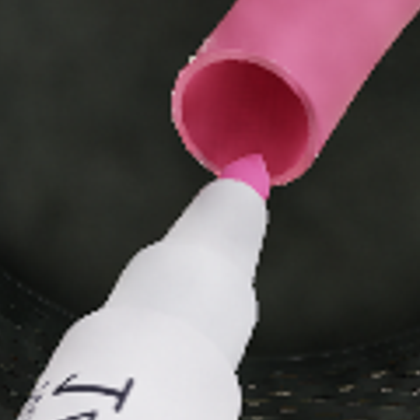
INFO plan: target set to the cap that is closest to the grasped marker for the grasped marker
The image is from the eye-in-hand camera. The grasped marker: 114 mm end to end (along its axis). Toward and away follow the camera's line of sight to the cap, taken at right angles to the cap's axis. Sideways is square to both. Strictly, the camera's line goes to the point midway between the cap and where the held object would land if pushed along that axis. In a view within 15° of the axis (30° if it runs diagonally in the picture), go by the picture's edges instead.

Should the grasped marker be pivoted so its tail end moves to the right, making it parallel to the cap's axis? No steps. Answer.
No
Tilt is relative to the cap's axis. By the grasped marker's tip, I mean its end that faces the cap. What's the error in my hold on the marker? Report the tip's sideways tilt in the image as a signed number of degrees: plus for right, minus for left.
-5°
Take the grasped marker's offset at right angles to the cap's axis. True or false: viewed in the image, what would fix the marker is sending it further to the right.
False
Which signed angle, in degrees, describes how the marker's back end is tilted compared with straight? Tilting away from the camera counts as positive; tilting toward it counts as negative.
-3°
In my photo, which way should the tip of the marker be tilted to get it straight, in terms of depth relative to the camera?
Toward the camera
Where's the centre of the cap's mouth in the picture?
x=244, y=120
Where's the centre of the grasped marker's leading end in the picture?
x=256, y=158
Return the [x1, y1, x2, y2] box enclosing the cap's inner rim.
[180, 59, 309, 178]
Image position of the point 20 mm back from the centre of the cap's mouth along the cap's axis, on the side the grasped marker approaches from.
x=126, y=285
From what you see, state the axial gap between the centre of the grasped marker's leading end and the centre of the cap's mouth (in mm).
3 mm
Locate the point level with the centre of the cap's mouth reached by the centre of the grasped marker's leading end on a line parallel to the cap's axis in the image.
x=272, y=136
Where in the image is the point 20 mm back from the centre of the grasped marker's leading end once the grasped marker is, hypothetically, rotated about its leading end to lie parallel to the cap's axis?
x=138, y=333
